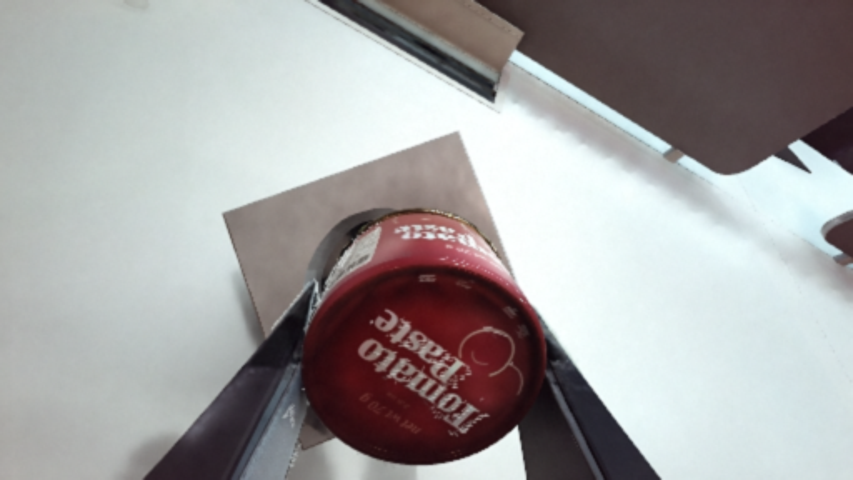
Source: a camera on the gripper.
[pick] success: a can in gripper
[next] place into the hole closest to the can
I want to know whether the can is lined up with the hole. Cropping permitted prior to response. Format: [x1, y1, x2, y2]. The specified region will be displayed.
[190, 90, 550, 450]
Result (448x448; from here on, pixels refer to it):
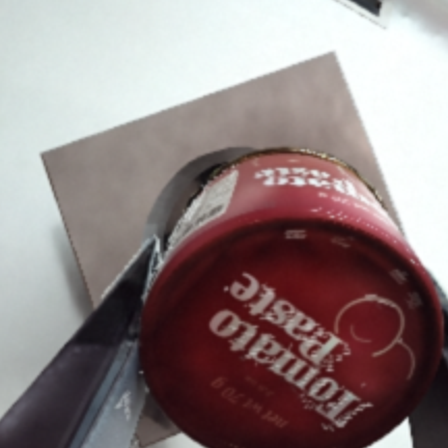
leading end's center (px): (285, 251)
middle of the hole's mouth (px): (244, 246)
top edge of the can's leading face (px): (287, 145)
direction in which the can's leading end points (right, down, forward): [-0.05, -0.30, 0.95]
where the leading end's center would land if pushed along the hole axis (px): (284, 248)
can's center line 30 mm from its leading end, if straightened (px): (289, 263)
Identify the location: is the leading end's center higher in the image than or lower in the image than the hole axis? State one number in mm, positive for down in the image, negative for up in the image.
+0.5
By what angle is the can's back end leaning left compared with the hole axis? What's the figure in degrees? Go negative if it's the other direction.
-1
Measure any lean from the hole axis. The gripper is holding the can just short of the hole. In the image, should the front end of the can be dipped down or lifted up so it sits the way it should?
down
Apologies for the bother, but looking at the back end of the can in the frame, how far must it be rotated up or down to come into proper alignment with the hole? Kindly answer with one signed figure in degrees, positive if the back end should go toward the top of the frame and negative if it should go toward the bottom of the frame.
+22°
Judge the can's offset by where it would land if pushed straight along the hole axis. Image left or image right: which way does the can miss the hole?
Image right
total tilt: 22 degrees
